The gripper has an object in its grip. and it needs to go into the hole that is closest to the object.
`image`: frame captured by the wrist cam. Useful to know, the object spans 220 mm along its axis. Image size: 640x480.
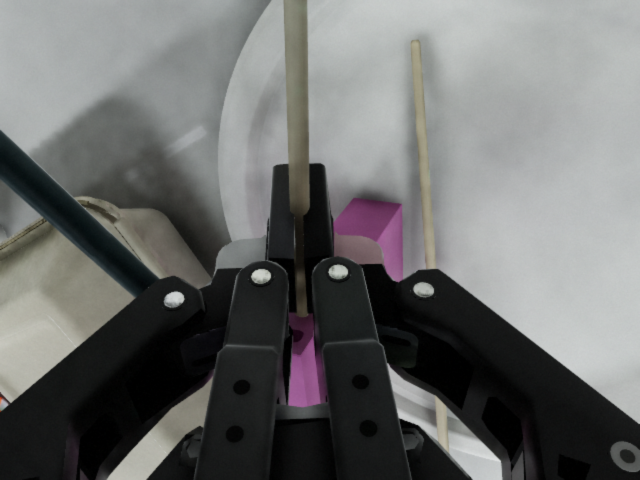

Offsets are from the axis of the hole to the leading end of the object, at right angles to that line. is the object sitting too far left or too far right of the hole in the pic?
too far right
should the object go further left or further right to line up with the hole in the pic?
further left
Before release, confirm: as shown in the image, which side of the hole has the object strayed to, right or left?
Right
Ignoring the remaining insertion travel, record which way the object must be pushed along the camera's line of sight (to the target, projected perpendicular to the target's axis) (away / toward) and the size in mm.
Toward, 9.1 mm
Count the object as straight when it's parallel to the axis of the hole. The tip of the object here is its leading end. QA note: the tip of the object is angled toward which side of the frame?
Left
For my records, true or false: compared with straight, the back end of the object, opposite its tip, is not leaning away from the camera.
True
